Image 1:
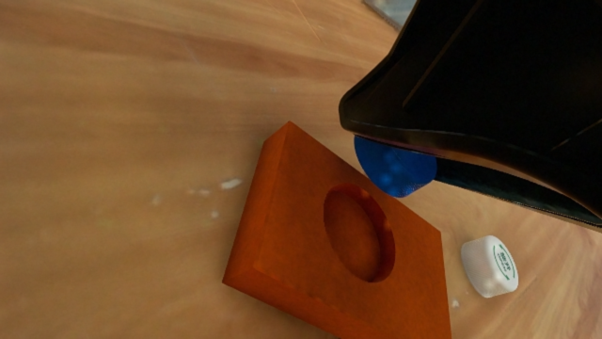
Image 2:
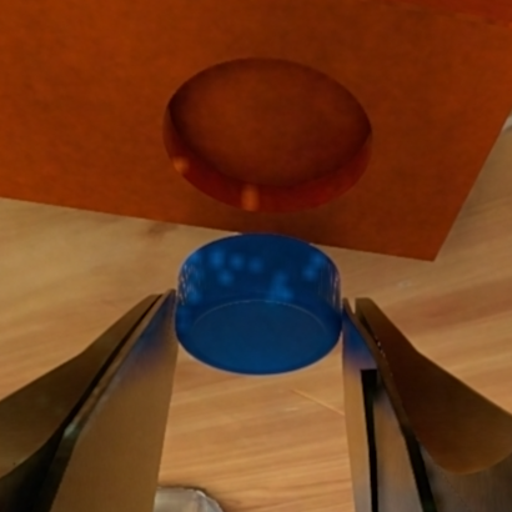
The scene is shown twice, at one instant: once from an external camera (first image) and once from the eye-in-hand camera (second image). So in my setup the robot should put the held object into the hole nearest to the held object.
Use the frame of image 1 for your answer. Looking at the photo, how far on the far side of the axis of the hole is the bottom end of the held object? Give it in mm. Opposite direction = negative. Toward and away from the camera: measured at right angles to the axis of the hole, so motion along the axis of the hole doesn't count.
+16

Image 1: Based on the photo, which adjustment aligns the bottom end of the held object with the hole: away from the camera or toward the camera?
Toward

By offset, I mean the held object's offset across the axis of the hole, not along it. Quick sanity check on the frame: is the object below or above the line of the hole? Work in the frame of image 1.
Above

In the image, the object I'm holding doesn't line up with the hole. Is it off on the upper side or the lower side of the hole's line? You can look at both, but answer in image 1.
upper

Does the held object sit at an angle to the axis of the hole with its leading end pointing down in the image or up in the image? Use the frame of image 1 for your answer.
Down

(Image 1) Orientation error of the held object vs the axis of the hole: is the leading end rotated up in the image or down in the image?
Down

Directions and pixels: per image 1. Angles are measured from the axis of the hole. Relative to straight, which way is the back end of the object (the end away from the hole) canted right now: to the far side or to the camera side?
Camera side

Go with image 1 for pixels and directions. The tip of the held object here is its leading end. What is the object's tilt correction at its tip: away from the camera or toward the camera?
The tip needs 3° toward the camera.

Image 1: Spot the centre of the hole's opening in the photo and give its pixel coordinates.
(361, 230)

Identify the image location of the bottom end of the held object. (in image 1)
(384, 160)

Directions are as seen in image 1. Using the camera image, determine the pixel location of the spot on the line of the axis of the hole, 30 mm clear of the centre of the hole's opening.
(436, 196)

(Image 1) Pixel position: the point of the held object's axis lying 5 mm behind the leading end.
(394, 153)

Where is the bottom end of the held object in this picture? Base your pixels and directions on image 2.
(259, 283)

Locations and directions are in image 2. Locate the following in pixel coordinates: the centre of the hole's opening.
(267, 143)

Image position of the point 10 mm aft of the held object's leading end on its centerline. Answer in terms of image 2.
(258, 329)

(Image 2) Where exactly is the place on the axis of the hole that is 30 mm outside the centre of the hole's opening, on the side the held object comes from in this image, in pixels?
(252, 284)

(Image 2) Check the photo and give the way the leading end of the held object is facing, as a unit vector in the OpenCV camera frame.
[-0.02, -0.80, 0.60]

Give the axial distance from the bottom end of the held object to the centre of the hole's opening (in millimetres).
12 mm

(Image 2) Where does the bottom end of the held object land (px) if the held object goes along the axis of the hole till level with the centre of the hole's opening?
(264, 232)

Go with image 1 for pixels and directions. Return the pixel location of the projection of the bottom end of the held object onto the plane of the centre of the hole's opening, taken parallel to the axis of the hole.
(359, 174)
